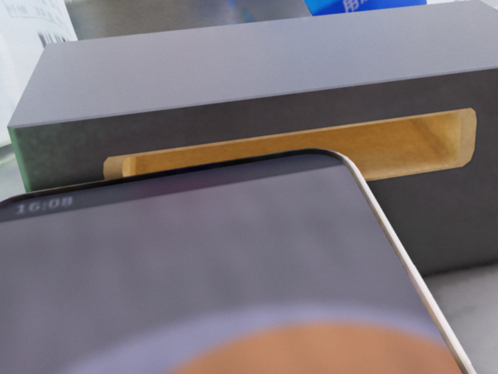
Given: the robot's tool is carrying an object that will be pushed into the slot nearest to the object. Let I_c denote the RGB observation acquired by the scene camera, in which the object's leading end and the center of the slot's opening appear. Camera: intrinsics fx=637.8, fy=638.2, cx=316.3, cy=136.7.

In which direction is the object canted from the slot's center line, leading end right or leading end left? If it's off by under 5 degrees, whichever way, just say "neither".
neither
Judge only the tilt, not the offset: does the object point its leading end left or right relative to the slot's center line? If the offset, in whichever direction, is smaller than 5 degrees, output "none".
none
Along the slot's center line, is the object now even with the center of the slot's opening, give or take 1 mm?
no
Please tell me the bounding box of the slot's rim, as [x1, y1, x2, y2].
[119, 111, 462, 214]
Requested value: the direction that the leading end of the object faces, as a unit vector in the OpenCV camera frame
[-0.26, -0.51, 0.82]
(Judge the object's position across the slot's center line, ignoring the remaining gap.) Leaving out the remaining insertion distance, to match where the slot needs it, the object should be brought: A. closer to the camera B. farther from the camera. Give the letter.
B
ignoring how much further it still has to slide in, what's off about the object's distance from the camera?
it's too close
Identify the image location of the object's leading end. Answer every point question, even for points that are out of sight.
[172, 185]
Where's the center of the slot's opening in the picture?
[301, 161]
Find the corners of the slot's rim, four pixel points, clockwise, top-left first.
[119, 158], [462, 111], [458, 164], [131, 214]
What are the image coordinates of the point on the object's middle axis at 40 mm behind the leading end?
[191, 325]
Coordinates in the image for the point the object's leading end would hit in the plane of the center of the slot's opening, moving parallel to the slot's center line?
[171, 167]
